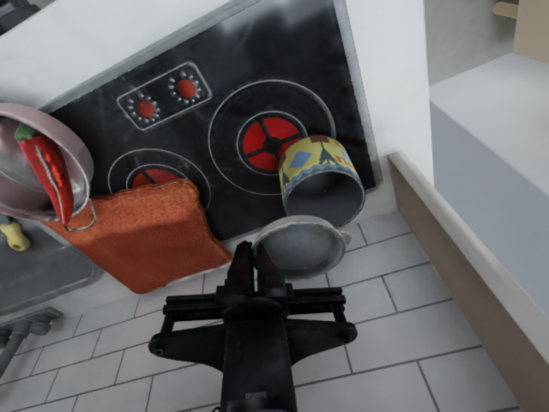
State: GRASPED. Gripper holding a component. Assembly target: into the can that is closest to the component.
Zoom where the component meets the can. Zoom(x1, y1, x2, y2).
zoom(210, 100, 420, 310)
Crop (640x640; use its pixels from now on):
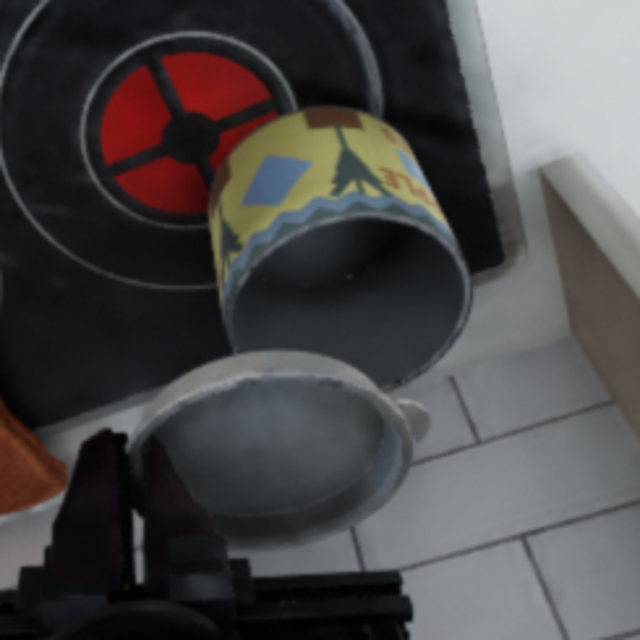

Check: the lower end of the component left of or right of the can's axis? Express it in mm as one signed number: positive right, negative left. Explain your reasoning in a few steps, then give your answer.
Leading end at (262, 438), can at (348, 315)
Gap along the axis ≈ 33.0 mm
Pushed straight in, it lands at (246, 341)
Its miss has a component of 105.0 px left
Scale that way ≈ 3.94 px/mm
Offset = 105.0 / 3.94 = 26.6 mm
Answer: -26.6

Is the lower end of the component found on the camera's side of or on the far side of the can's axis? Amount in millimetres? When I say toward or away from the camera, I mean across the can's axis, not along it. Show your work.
Leading end at (262, 438), can at (348, 315)
Gap along the axis ≈ 33.0 mm
Pushed straight in, it lands at (246, 341)
Its miss has a component of 1.8 px away from the camera
Scale that way ≈ 2.9 px/mm
Offset = 1.8 / 2.9 = 0.6 mm
Answer: far side, 0.6 mm

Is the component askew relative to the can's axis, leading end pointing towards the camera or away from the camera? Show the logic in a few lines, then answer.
If it were straight, the component would be seen about 49° from end-on
It's seen about 52° from end-on
Its rear end leans 52 - 49 = 3° away from the camera, so its leading end points towards the camera
Answer: towards

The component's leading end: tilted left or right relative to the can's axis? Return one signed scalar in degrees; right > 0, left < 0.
1
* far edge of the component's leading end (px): (283, 507)
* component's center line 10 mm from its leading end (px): (267, 474)
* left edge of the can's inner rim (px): (234, 342)
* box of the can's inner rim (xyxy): [233, 219, 463, 397]
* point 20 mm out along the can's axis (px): (365, 371)
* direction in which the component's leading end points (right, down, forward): [-0.07, -0.69, 0.72]
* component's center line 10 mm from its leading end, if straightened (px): (267, 472)
